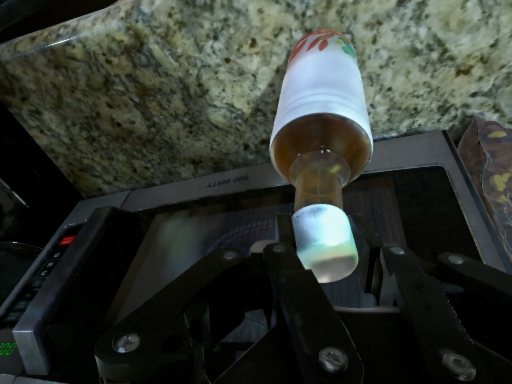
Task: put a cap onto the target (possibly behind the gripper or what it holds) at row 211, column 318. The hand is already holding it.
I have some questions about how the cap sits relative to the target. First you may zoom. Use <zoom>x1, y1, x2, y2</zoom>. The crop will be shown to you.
<zoom>260, 180, 380, 300</zoom>
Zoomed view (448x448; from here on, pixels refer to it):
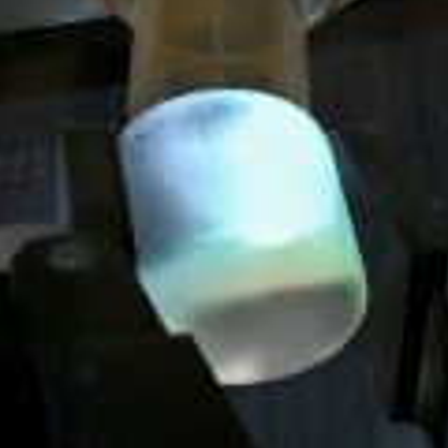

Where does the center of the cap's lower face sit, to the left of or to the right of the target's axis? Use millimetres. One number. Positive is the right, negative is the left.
0.1

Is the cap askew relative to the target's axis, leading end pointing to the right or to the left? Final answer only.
Left

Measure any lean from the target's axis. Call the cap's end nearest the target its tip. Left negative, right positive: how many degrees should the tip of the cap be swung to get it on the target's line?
7°

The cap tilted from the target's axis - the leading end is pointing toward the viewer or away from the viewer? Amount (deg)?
1° away

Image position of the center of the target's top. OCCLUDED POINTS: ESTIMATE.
(217, 118)

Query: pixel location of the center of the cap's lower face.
(217, 170)

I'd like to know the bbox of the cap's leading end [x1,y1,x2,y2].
[104, 88, 330, 243]

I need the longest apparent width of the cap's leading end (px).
226

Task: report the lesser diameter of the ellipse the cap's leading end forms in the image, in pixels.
154

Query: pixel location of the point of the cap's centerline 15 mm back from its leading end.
(230, 258)

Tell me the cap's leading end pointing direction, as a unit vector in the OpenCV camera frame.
[0.03, -0.66, 0.75]

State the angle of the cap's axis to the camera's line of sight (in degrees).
48

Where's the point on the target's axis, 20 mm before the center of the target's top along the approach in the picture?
(215, 231)

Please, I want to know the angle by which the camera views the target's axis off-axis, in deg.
46

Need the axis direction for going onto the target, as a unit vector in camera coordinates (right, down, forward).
[0.14, -0.68, 0.72]

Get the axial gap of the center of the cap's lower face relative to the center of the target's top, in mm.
9.6

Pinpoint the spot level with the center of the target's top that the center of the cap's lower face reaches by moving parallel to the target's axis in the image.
(217, 118)

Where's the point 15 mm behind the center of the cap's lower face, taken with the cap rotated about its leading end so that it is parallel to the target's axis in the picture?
(215, 260)

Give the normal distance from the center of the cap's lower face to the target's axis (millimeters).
0.1
